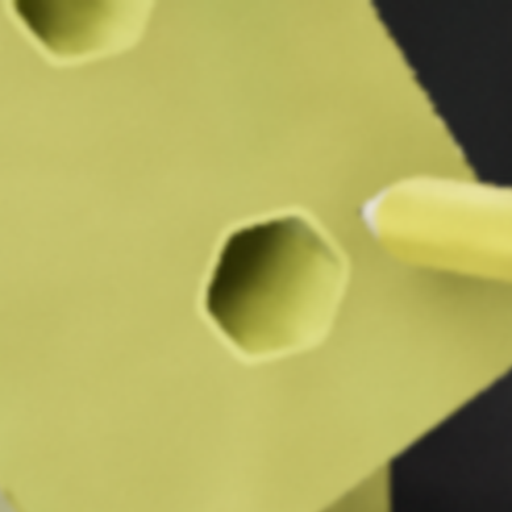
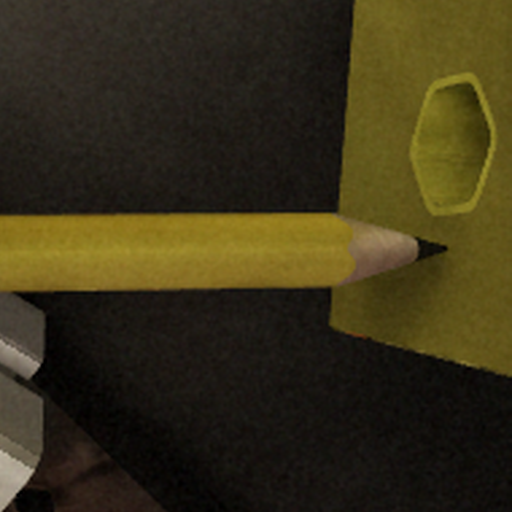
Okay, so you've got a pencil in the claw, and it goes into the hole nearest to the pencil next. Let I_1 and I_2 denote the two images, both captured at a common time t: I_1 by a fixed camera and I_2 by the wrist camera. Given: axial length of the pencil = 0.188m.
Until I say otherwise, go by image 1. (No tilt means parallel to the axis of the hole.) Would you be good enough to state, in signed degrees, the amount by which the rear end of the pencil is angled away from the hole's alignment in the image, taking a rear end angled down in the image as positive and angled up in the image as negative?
-11°

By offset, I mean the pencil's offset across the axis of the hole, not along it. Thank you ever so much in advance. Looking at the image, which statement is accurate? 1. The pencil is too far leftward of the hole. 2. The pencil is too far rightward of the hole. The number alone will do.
2

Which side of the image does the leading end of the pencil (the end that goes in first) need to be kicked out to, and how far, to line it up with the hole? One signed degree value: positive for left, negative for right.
2°

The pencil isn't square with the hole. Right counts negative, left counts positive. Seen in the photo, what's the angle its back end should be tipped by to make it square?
-2°

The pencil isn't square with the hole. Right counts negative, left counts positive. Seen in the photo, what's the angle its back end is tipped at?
2°

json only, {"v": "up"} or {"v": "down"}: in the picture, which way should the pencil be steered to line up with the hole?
{"v": "down"}

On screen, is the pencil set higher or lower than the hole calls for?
higher
